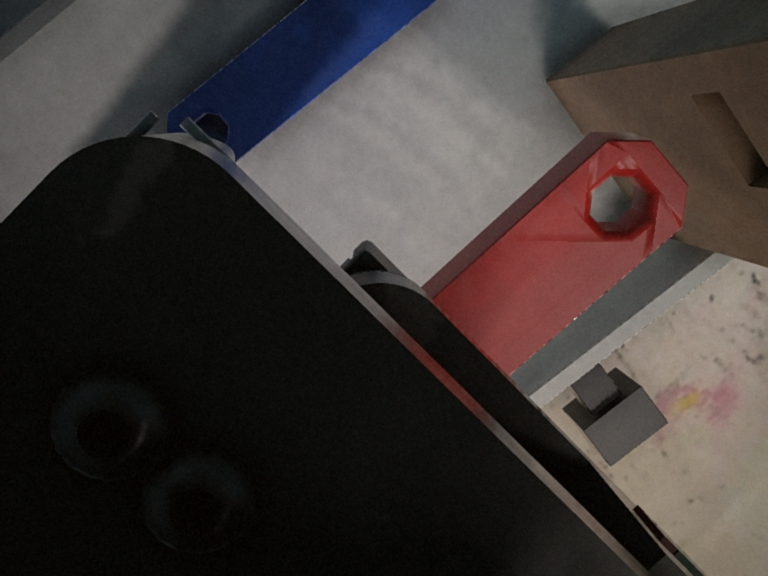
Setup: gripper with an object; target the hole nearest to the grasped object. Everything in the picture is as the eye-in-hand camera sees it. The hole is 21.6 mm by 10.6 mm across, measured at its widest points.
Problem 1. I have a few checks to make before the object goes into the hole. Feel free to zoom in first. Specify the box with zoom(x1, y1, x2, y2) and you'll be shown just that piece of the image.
zoom(318, 0, 768, 450)
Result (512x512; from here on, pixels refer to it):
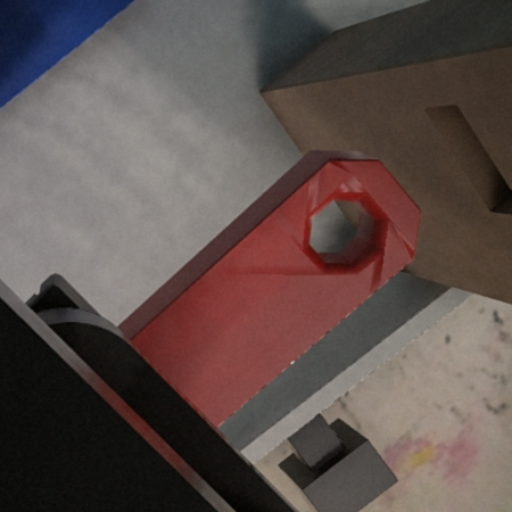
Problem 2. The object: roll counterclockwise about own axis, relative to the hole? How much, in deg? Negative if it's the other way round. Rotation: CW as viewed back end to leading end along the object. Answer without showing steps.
-3.5
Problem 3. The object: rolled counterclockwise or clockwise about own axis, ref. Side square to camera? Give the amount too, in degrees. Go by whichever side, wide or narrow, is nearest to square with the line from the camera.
Clockwise, 22.1 degrees
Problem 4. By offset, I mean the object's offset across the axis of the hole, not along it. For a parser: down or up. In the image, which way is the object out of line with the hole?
up
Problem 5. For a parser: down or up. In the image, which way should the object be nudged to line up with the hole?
down
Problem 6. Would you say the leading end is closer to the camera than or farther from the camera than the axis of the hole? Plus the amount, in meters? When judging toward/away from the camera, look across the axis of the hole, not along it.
Closer, 0.0153 m
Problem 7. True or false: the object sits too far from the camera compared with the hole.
False
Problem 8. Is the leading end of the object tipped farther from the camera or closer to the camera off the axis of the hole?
Closer
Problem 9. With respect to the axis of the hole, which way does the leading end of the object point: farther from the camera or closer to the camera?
Closer
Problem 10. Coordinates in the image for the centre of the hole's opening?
[474, 161]
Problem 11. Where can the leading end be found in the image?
[388, 179]
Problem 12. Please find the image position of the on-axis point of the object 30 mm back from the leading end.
[232, 318]
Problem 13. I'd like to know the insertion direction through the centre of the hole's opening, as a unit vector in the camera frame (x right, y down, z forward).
[0.78, -0.62, -0.04]
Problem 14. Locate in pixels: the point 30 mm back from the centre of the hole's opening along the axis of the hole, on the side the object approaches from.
[325, 277]
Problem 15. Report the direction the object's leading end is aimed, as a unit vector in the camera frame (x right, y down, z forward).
[0.72, -0.67, -0.19]
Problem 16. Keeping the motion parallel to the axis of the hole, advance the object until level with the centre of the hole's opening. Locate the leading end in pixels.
[484, 104]
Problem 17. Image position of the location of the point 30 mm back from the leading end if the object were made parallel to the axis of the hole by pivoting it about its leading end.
[224, 308]
